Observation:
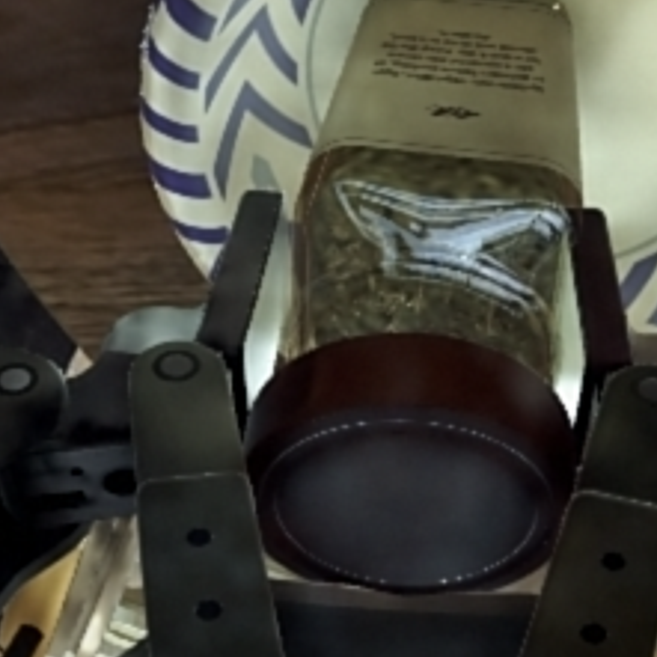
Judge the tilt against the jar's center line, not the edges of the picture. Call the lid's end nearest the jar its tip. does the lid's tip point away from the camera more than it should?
no
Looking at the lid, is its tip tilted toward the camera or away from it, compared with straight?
toward
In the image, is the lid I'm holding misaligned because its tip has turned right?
No
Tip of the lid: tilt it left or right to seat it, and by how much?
Right by 4.1°
